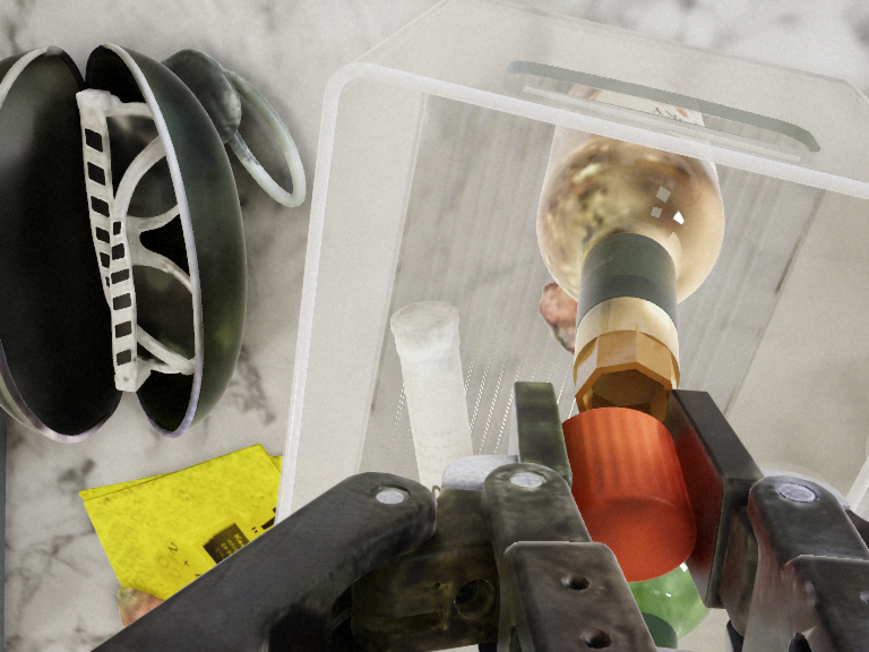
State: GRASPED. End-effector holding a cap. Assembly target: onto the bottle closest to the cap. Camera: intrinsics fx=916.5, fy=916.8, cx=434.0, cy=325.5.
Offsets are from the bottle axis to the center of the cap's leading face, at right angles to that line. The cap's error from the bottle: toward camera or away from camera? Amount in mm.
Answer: Away from camera, 4 mm.
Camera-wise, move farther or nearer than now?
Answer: Nearer
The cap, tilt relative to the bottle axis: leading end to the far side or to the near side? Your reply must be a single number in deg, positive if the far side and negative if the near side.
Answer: -11
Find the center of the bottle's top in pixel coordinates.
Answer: (625, 405)
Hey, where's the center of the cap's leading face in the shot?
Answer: (609, 452)
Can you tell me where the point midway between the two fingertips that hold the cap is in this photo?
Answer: (603, 435)
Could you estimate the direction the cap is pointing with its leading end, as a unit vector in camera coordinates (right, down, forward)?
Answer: [0.02, -0.62, 0.78]
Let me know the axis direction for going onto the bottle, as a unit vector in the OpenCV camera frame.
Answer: [0.19, -0.47, 0.86]
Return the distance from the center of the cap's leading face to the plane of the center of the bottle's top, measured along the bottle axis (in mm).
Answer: 9 mm
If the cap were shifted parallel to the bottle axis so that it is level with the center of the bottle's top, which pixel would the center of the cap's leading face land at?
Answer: (610, 423)
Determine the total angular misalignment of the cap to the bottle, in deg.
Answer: 14°
